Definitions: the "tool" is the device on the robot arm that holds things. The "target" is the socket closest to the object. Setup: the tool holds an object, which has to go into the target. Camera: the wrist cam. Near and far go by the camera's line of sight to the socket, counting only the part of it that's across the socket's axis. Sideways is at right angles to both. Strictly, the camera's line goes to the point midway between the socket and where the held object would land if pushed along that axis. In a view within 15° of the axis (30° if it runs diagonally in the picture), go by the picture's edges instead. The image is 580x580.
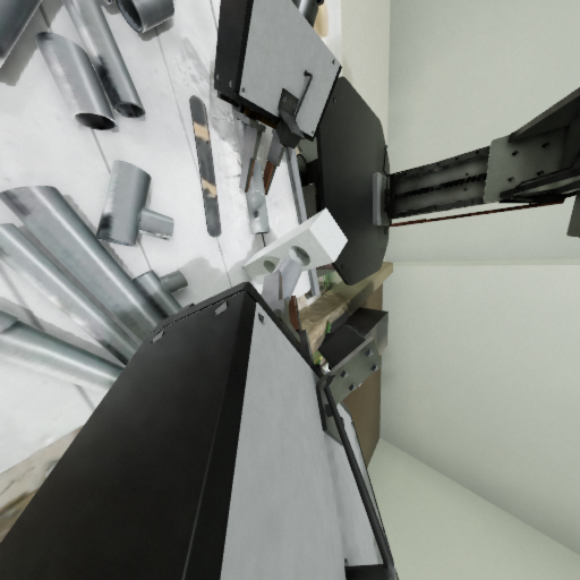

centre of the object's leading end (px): (290, 268)
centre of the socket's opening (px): (299, 256)
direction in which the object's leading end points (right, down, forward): [0.30, -0.71, 0.64]
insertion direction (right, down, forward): [0.51, -0.72, 0.47]
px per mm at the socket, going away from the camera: 0.5
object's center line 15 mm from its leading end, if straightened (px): (283, 277)
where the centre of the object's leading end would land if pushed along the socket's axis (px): (297, 258)
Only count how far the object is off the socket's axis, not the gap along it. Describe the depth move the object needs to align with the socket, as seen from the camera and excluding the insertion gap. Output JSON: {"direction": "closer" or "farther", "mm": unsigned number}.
{"direction": "closer", "mm": 4.2}
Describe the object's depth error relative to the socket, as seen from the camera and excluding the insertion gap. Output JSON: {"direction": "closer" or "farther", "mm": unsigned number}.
{"direction": "farther", "mm": 4.2}
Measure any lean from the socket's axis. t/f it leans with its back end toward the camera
true
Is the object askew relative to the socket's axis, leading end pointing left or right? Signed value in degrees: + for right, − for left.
-8
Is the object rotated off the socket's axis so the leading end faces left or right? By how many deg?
8 degrees left
